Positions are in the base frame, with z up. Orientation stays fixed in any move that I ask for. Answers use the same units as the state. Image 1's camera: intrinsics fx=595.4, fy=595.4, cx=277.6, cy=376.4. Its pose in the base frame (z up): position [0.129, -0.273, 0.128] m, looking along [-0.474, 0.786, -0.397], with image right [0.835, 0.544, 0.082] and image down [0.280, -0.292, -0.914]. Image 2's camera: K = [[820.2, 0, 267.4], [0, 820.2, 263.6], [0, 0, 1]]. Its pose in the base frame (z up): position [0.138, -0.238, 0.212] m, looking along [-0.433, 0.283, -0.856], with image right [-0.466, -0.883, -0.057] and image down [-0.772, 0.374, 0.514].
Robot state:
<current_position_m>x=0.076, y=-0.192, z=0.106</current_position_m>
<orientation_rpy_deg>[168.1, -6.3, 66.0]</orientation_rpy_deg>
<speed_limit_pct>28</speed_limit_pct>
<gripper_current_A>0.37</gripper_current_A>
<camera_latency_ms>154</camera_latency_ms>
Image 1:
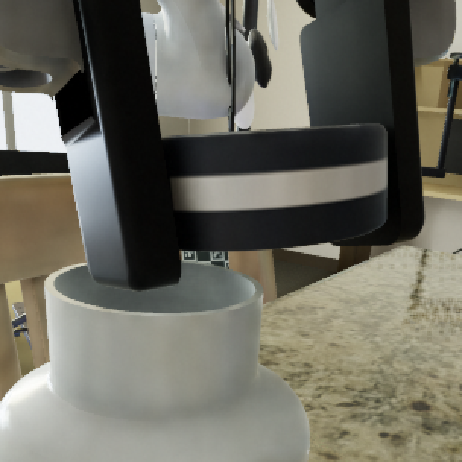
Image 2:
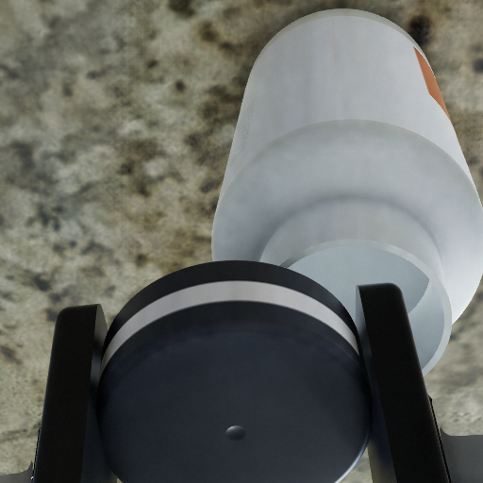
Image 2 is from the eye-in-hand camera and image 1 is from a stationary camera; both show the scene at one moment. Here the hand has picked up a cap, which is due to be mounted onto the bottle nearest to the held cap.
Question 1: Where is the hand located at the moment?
x=0.076, y=-0.192, z=0.106

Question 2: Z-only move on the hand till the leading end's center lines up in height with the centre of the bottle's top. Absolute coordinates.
x=0.076, y=-0.192, z=0.098

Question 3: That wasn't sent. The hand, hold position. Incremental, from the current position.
x=0.000, y=0.000, z=0.000

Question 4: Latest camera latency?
154 ms
